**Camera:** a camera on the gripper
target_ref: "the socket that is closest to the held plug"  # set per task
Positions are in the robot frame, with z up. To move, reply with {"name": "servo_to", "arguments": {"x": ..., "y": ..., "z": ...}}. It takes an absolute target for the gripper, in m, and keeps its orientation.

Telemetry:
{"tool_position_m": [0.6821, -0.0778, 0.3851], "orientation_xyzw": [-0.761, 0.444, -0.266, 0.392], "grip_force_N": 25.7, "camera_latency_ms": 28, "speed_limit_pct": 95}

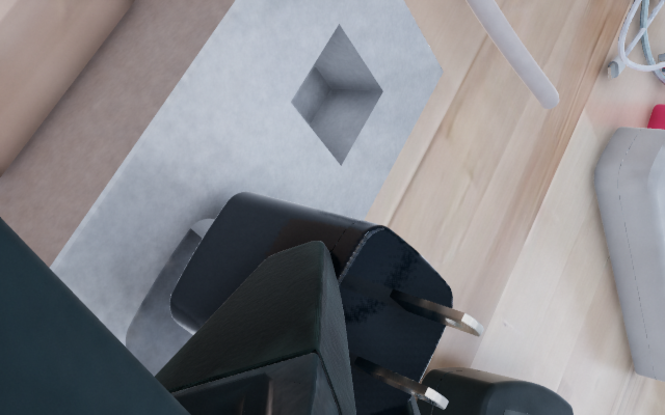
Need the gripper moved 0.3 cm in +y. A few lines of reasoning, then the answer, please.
Now at [0.6821, -0.0778, 0.3851]
Move by [0.0000, 0.0030, 0.0000]
x: 0.6821 + 0.0000 = 0.6821
y: -0.0778 + 0.0030 = -0.0748
z: 0.3851 + 0.0000 = 0.3851
Answer: {"name": "servo_to", "arguments": {"x": 0.6821, "y": -0.0748, "z": 0.3851}}
